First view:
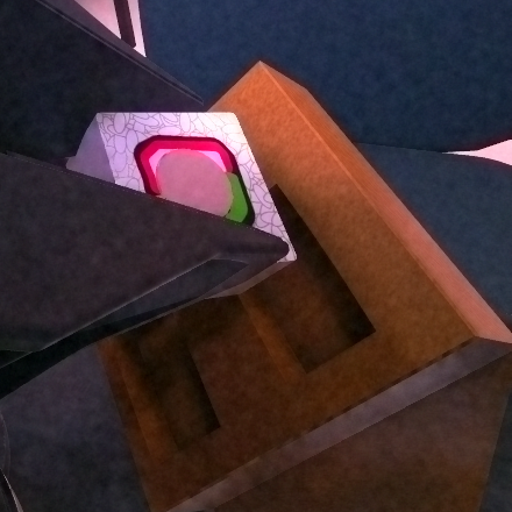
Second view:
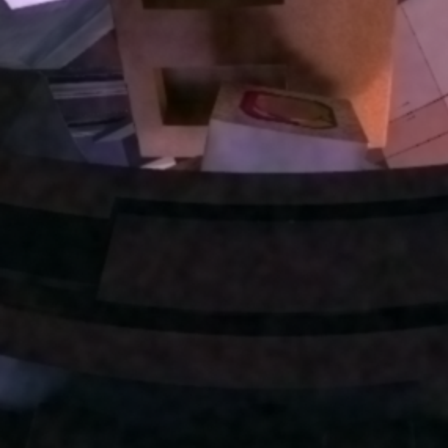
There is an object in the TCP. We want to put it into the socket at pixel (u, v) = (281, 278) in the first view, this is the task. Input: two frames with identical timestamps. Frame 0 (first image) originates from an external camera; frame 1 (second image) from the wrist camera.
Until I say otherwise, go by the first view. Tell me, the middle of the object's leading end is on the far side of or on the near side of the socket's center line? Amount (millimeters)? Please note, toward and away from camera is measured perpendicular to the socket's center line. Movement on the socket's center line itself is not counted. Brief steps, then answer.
The first view: leading end at (238,202), socket at (281,278)
The second view: leading end at (279,124), socket at (221,97)
Let g be the gap along the axis, d the offset away from the first view's camera, and s the offset downward in the first view
s ≈ -14.1 mm
In the first view it looks 12.0 mm out along the axis: 0.51 g + 0.85 d + 0.08 s = 12.0
In the second view it looks 7.0 mm out along the axis: 0.63 g - 0.58 d - 0.52 s = 7.0
Solving: g = 8.8 mm, d = 10.2 mm
Answer: Far side, 10.2 mm
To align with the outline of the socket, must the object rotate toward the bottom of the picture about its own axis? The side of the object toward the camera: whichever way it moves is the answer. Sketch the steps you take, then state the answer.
Across its leading end, its midline runs from (212,136) to (269,278)
Matched to the socket, that would run from (204,146) to (279,269)
So it's rolled about 13° toward the bottom of the picture
Answer: No
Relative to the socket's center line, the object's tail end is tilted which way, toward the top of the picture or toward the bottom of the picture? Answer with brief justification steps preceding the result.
Leading end at (238,202)
10 mm back along its center line: (202,205)
If it were straight, that would be at (212,193)
The difference has a component of 13.4 px toward the bottom of the picture
At about 4.41 px/mm, that's 13.4 / 4.41 = 3.0 mm
Its tail end leans asin(3.0 / 10) = 17° that way, so its leading end points toward the top of the picture
Answer: Down
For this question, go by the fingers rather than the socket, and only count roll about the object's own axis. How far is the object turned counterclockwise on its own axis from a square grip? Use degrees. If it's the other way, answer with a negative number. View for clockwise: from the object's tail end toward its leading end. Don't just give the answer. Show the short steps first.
Across its leading end, its midline runs from (212,136) to (269,278)
Square in the fingers, that would run from (206,144) to (277,271)
So it's rolled about 10° clockwise
Answer: -10
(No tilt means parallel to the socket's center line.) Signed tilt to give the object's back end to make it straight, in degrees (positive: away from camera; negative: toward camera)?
-15°
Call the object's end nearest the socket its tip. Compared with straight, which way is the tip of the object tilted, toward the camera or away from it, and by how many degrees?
Toward the camera, 15°
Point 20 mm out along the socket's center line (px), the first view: (229,266)
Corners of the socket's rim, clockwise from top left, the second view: (152,66), (286,62), (288,123), (162,126)
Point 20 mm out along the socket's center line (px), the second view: (218,142)
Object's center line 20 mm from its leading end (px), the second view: (280,148)
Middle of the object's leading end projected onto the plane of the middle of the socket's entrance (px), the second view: (278,105)
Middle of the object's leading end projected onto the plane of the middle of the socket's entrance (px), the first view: (259,209)
